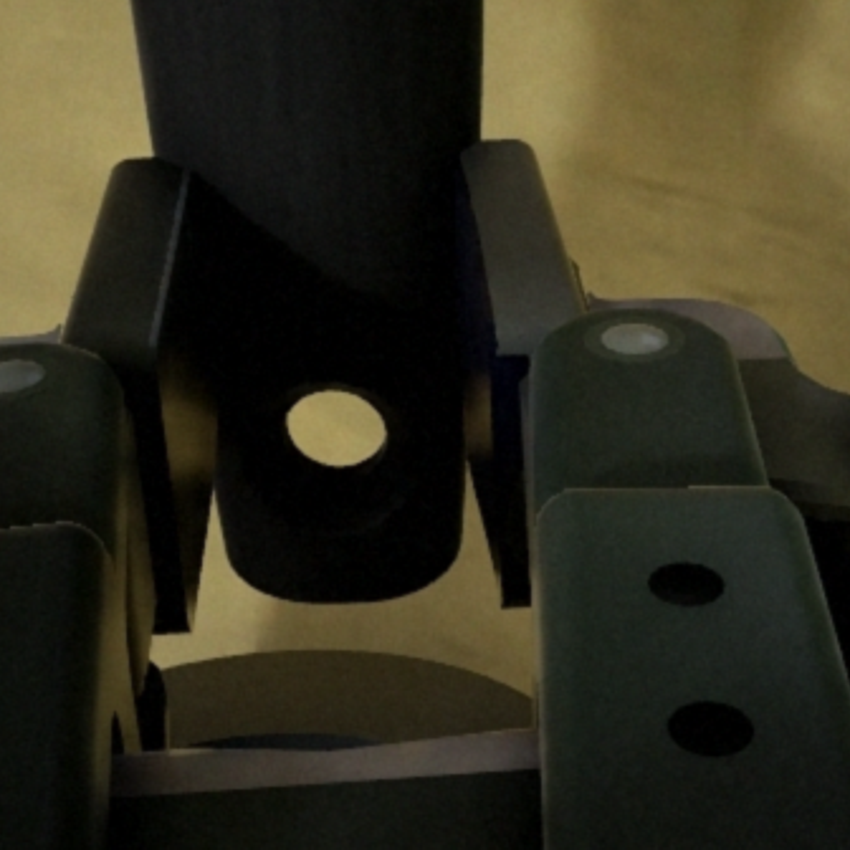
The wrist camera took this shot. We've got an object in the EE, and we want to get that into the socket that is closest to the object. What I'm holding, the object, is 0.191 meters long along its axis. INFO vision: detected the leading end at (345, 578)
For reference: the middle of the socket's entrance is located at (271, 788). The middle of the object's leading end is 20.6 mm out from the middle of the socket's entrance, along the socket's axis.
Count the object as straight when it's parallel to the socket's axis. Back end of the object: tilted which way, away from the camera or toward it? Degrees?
Toward the camera, 5°

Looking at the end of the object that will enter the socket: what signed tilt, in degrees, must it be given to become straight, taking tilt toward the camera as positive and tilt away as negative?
5°

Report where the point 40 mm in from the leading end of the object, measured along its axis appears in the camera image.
(317, 139)

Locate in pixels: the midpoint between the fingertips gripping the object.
(335, 265)

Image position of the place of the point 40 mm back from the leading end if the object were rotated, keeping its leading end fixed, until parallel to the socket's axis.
(320, 130)

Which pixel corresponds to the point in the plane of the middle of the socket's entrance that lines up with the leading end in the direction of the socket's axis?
(357, 784)
